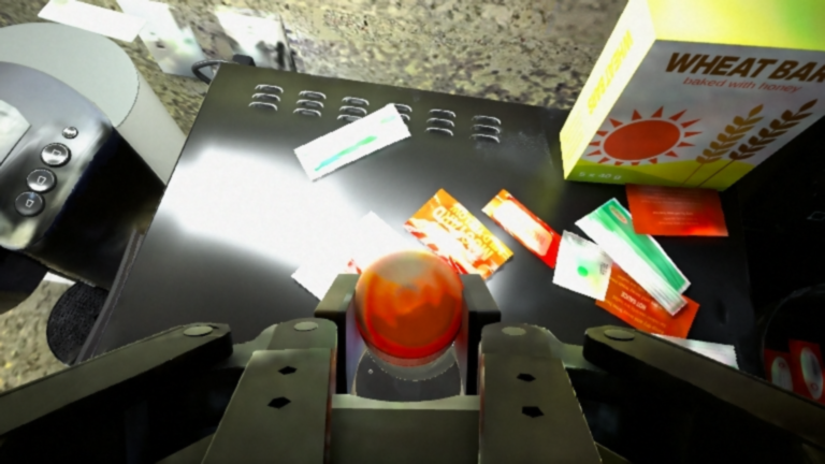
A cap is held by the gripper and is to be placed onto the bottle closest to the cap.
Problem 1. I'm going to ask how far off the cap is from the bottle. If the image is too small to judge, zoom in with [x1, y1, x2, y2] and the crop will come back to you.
[330, 220, 560, 450]
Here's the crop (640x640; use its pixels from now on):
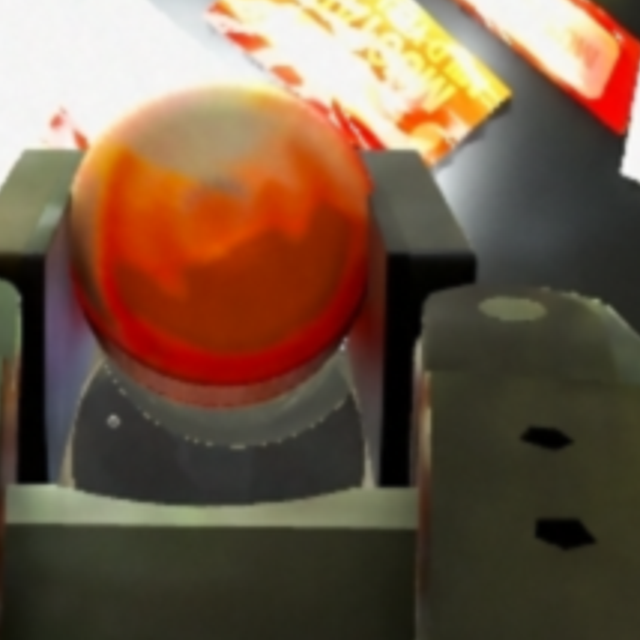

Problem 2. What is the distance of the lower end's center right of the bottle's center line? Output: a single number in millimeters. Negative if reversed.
-2.0

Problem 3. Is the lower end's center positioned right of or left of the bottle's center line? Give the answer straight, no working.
Left

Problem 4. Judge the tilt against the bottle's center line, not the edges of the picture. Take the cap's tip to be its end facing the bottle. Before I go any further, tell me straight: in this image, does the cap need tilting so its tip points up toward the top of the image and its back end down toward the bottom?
No

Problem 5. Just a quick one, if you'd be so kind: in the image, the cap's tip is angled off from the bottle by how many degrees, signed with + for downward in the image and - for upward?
-3°

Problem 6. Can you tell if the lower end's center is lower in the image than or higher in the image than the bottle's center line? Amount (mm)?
Higher, 0.2 mm
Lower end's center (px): (220, 259)
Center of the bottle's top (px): (236, 292)
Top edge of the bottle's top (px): (236, 151)
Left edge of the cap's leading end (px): (75, 258)
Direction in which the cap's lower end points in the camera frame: [-0.02, 0.36, 0.93]
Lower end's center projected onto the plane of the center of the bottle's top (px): (219, 290)
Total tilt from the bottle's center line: 3°
